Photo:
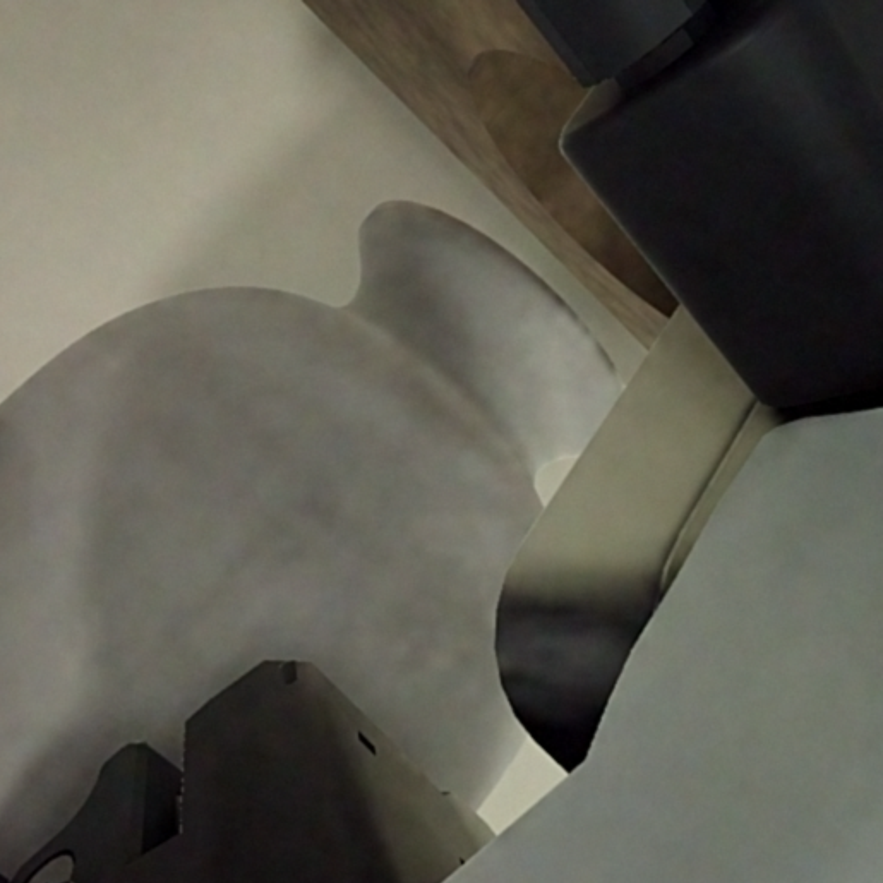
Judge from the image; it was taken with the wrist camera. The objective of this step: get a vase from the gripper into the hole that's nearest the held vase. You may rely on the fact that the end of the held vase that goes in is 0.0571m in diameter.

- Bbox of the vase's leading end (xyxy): [367, 200, 632, 447]
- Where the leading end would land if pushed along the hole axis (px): (623, 189)
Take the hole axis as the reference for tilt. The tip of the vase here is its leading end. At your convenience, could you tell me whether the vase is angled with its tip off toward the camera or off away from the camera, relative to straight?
Away
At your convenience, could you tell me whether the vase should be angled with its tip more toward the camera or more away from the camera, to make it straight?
Toward
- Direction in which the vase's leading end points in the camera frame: [0.65, -0.75, 0.13]
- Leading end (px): (494, 332)
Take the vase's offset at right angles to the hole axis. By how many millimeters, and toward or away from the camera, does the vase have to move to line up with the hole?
8 mm away from the camera.
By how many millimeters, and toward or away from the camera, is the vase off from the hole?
8 mm toward the camera.
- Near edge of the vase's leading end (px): (541, 276)
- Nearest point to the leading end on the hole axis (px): (504, 351)
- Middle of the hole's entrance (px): (625, 217)
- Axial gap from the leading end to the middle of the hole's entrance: 25 mm
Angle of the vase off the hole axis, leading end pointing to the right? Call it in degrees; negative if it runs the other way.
-0.5
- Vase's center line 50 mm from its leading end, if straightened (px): (254, 600)
